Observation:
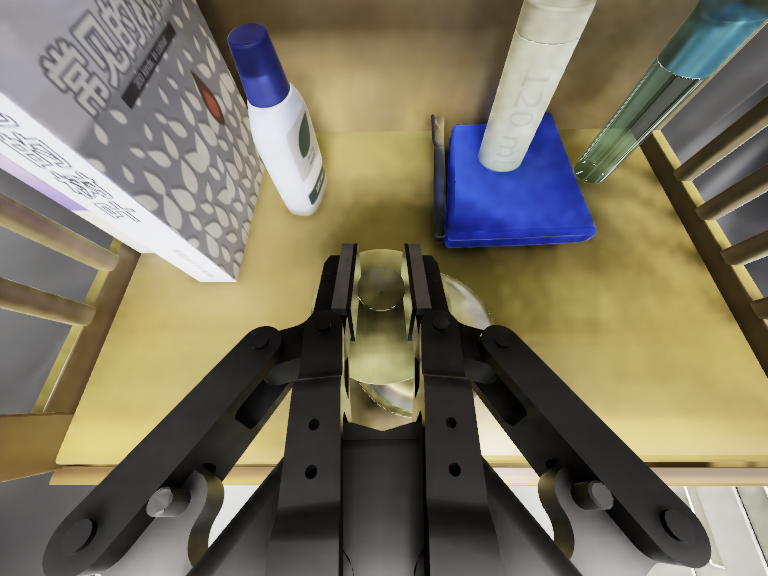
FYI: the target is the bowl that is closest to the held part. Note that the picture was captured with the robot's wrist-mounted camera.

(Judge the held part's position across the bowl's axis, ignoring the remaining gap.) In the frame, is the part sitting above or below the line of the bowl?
Above
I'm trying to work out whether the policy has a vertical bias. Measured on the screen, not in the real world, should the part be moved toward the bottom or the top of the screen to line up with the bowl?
Bottom
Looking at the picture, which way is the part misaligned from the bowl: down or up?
Up
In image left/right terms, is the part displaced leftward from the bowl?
Yes
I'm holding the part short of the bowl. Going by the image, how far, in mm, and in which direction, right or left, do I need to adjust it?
24.7 mm, right
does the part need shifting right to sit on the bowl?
yes
